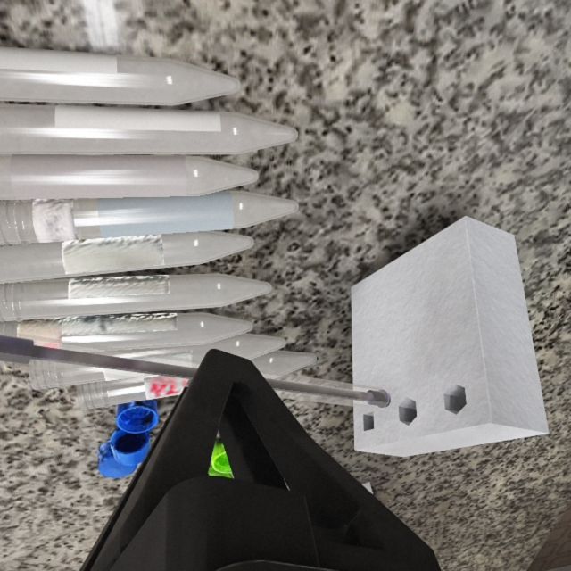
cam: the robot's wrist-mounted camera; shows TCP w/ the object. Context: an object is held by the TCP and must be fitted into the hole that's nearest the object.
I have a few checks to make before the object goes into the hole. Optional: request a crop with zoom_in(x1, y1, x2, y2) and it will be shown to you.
zoom_in(320, 330, 460, 470)
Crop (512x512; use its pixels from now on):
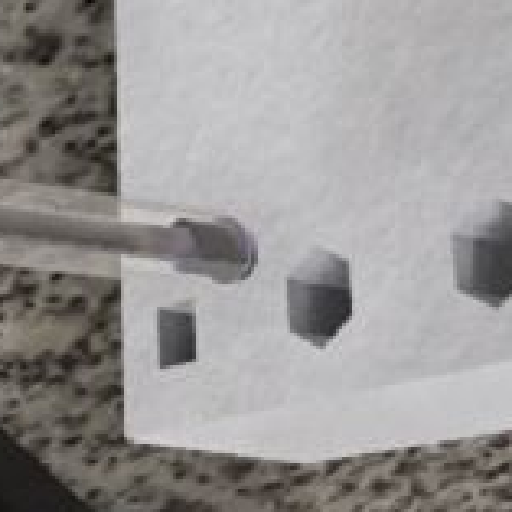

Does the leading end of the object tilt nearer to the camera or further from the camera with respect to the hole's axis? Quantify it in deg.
further, 10 degrees

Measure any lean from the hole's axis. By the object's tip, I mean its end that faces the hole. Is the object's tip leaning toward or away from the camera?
It's leaning away from the camera.

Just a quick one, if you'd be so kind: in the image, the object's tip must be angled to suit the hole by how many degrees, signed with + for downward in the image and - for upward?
+2°

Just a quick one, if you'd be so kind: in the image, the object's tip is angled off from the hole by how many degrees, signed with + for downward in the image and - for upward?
-2°

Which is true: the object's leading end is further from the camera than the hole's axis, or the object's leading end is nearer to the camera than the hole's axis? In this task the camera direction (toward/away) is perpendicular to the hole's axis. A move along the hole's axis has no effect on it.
nearer

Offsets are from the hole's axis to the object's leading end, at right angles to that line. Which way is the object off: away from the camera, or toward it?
toward
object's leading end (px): [237, 252]
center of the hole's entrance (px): [318, 296]
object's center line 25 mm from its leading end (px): [57, 228]
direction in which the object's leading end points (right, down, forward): [0.79, 0.21, 0.57]
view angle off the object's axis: 43 degrees
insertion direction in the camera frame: [0.88, 0.23, 0.42]
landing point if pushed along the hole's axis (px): [340, 271]
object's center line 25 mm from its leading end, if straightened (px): [32, 215]
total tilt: 10 degrees
